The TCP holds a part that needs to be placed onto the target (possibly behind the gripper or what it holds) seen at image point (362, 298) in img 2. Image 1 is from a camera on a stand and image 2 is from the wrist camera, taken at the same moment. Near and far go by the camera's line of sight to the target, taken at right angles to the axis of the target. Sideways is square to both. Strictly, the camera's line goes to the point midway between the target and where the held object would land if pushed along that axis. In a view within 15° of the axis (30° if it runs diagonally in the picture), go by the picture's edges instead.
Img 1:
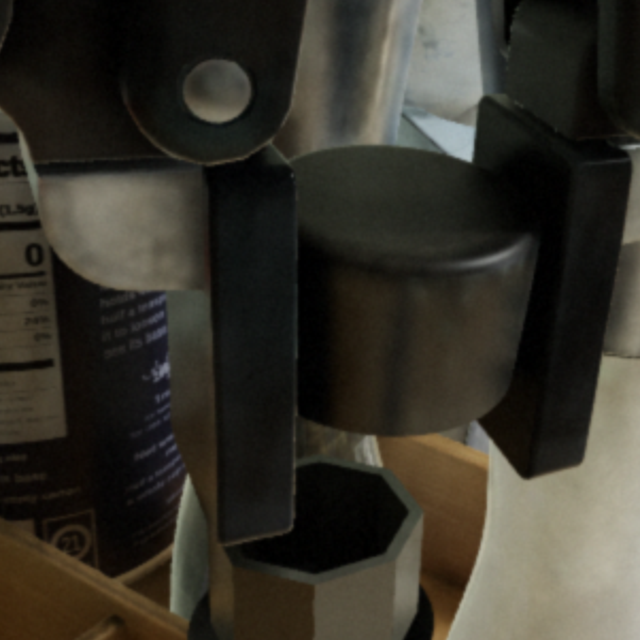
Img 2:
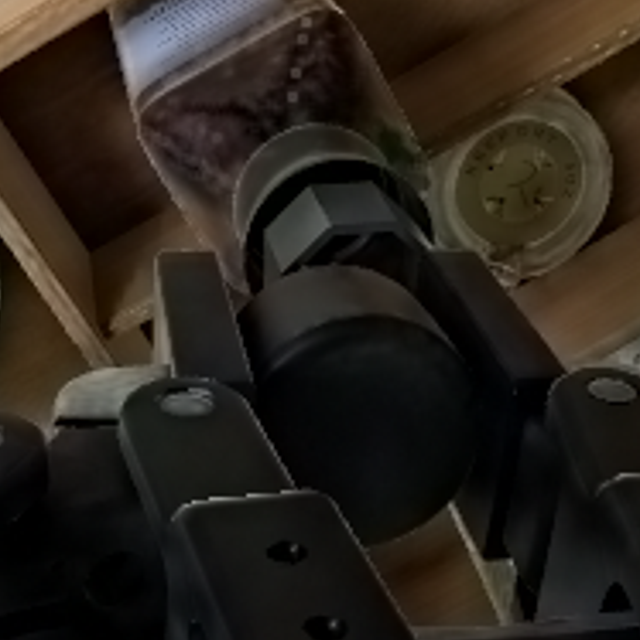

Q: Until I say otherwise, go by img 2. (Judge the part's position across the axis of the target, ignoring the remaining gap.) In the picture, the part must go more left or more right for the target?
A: More right

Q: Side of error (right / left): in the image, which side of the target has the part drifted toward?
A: Left

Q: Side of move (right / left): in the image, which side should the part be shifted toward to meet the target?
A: Right

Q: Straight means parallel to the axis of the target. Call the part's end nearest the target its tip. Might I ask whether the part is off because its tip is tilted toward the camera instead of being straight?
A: No

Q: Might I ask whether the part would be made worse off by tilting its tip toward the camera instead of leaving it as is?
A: No
